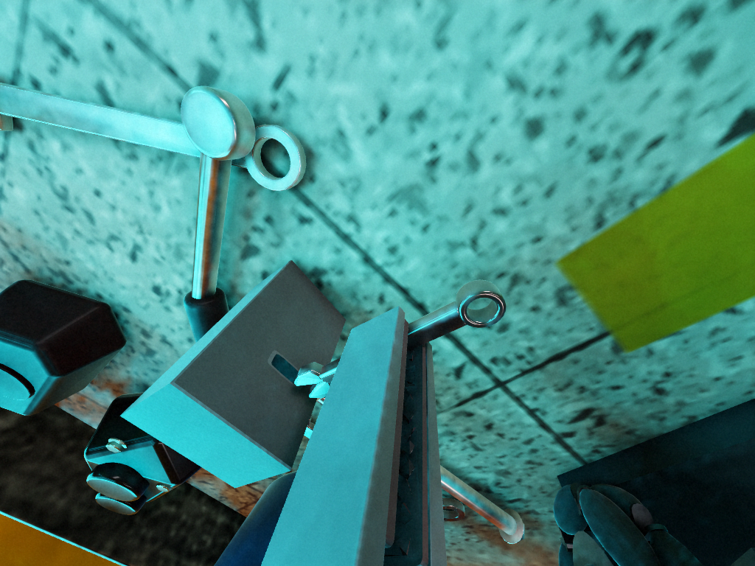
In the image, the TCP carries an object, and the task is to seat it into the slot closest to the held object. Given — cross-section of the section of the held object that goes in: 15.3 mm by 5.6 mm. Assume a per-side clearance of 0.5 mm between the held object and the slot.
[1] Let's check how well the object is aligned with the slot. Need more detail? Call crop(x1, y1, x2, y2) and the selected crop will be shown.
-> crop(220, 300, 380, 460)
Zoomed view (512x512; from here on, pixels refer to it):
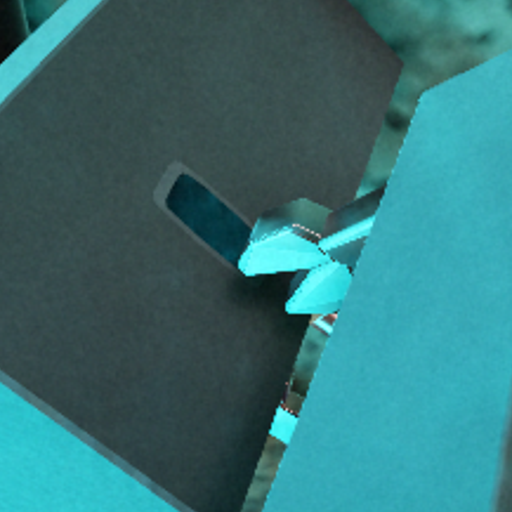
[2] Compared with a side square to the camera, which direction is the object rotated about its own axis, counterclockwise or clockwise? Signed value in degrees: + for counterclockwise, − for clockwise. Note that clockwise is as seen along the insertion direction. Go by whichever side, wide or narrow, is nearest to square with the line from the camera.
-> 36
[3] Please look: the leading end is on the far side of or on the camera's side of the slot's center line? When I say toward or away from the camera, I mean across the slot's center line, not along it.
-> camera's side
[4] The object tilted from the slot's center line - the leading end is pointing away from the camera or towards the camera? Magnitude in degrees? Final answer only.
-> 0°
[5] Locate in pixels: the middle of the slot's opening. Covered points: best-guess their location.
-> (216, 224)
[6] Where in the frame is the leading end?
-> (269, 277)
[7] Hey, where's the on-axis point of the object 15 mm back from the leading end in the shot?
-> (358, 235)
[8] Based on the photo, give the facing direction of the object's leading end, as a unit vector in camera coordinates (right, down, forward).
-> [-0.80, 0.47, 0.37]
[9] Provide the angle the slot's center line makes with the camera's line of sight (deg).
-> 44°
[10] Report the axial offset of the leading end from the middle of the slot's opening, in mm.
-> 9.1 mm
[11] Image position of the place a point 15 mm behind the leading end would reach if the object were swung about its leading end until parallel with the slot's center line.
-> (358, 235)
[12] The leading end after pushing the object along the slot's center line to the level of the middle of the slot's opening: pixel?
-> (219, 300)
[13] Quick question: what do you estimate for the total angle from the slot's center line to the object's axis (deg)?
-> 0°
